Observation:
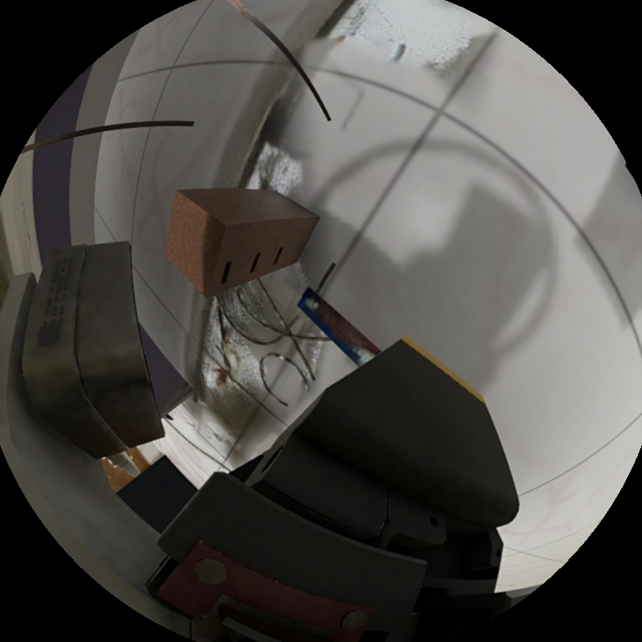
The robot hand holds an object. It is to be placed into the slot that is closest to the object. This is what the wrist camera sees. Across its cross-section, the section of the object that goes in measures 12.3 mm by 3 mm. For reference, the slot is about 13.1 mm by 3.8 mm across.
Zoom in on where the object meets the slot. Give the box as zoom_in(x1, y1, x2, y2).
zoom_in(240, 210, 410, 380)
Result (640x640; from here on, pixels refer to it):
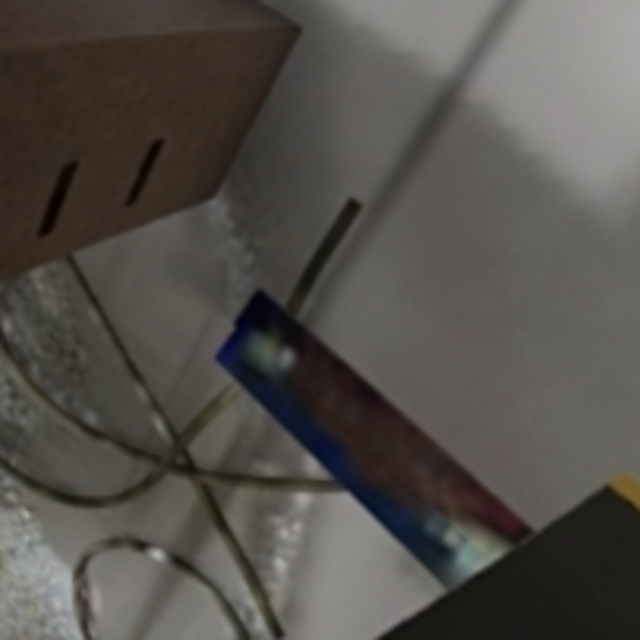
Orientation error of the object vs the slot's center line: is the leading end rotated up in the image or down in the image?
Up
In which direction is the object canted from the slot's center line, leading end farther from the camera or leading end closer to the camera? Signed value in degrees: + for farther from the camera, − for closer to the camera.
+8
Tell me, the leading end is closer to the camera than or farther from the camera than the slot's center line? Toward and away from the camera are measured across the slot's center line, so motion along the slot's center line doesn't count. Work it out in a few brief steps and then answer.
Leading end at [237, 322], slot at [57, 200]
Gap along the axis ≈ 32.1 mm
Pushed straight in, it lands at [61, 186]
Its miss has a component of 5.0 px closer to the camera
Scale that way ≈ 3.36 px/mm
Offset = 5.0 / 3.36 = 1.5 mm
Answer: Closer
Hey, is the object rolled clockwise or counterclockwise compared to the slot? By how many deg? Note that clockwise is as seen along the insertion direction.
Clockwise, 15 degrees
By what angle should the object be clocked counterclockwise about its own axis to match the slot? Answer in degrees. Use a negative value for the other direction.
+15
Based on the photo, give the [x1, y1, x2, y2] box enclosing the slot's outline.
[34, 159, 80, 240]
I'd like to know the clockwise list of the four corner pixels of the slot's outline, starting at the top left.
[63, 163], [80, 159], [52, 233], [34, 240]
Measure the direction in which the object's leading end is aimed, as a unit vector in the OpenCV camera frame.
[-0.70, -0.67, 0.26]
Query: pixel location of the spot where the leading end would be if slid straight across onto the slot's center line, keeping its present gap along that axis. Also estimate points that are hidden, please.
[230, 335]
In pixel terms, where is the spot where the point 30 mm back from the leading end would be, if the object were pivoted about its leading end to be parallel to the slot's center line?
[424, 469]
